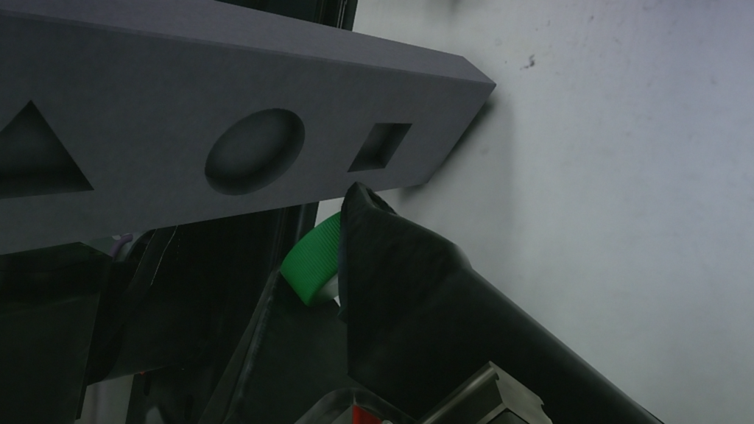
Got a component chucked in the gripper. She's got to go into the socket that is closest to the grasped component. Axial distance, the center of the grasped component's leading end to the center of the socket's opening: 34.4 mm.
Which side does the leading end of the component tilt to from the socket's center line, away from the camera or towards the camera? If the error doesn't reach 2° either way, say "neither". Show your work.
If it were straight, the component would be seen about 66° from end-on
It's seen about 73° from end-on
Its back end leans 73 - 66 = 7° away from the camera, so its leading end points towards the camera
Final answer: Towards
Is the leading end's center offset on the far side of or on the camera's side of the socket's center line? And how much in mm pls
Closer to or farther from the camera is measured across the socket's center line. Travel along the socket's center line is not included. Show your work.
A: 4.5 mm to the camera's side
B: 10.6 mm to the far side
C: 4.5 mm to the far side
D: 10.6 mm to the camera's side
Leading end at (324, 241), socket at (258, 154)
Gap along the axis ≈ 34.4 mm
Pushed straight in, it lands at (261, 162)
Its miss has a component of 9.0 px away from the camera
Scale that way ≈ 1.98 px/mm
Offset = 9.0 / 1.98 = 4.5 mm
Final answer: C
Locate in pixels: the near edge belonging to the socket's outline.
(233, 124)
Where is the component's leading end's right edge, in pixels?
(364, 208)
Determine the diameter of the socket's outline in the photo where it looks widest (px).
112 px
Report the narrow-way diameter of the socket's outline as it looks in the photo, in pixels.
70 px
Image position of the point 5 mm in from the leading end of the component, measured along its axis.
(334, 254)
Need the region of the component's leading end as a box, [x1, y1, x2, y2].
[280, 205, 364, 275]
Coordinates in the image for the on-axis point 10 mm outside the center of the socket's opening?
(275, 176)
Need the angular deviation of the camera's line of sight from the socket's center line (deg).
53°
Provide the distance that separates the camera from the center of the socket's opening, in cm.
14.9 cm
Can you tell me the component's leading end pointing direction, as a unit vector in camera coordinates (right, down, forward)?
[-0.63, -0.73, 0.27]
